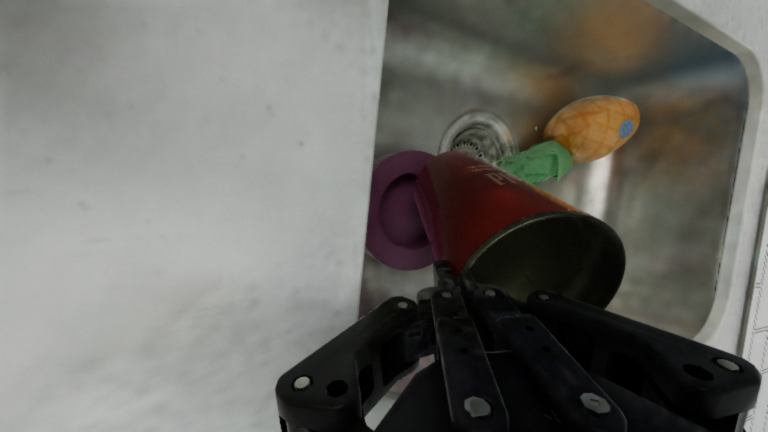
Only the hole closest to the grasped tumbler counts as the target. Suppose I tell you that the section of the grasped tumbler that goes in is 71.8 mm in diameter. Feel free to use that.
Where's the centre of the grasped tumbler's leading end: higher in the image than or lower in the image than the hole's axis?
Higher
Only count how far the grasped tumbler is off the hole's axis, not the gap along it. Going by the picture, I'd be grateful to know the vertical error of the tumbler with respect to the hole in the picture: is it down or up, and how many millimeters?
Up, 25.5 mm
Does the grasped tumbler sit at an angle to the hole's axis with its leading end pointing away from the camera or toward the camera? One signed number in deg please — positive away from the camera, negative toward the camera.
+14
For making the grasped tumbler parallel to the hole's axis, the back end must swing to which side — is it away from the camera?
Yes
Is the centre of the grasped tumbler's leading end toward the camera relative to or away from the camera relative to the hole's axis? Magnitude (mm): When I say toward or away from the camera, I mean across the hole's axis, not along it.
Away, 23.1 mm
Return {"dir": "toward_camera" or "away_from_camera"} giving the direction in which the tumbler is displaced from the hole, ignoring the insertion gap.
{"dir": "away_from_camera"}
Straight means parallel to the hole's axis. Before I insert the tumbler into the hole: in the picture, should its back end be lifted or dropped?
Lifted
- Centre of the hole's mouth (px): (414, 211)
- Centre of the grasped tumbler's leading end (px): (451, 187)
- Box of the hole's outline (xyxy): [378, 172, 447, 249]
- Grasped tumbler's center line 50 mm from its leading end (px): (471, 211)
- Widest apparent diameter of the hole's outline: 78 px
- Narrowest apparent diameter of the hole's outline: 68 px
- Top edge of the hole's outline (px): (418, 172)
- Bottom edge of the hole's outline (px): (410, 249)
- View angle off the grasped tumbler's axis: 29 deg
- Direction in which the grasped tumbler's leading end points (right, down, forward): [-0.12, -0.45, 0.88]
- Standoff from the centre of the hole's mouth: 21.5 mm
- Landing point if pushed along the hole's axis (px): (438, 186)
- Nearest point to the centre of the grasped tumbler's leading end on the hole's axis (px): (426, 213)
